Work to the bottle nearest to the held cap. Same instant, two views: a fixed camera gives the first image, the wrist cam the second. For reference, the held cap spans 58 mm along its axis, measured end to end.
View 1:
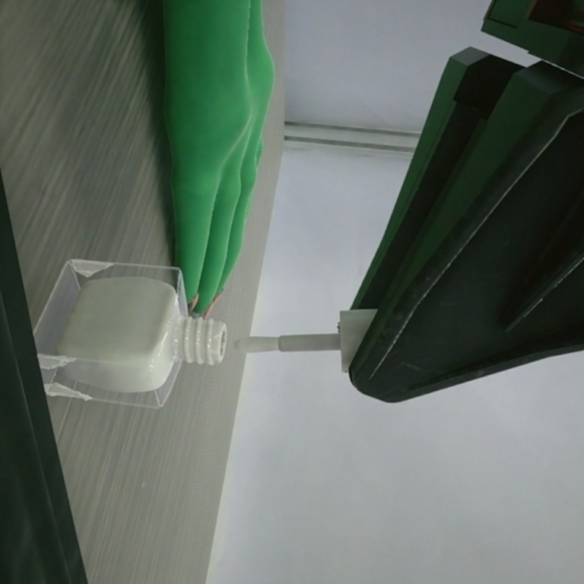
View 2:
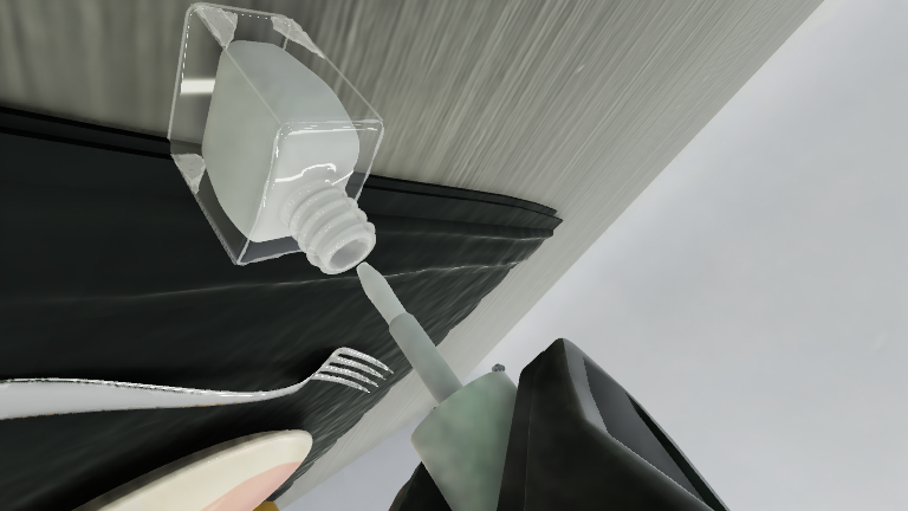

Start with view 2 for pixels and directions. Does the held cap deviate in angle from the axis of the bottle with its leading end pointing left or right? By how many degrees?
right, 1.2°

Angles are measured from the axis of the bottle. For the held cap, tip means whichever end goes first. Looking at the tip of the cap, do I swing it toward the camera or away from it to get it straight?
Toward

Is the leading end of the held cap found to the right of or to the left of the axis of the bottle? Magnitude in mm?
0 mm

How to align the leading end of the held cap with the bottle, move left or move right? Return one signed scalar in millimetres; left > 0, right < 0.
0
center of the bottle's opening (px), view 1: (223, 343)
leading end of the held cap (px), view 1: (234, 345)
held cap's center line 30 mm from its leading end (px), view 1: (352, 341)
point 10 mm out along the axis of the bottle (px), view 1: (261, 347)
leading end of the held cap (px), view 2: (362, 267)
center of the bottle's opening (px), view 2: (350, 254)
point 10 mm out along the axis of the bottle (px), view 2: (384, 301)
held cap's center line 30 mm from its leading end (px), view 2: (471, 424)
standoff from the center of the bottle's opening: 3 mm
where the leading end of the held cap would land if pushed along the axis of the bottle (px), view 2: (352, 253)
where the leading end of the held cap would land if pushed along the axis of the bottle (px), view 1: (223, 343)

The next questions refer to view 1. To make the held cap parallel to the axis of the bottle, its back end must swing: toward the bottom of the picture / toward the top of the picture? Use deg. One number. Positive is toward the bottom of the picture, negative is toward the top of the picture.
7.9

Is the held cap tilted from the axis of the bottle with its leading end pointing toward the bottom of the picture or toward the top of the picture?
down
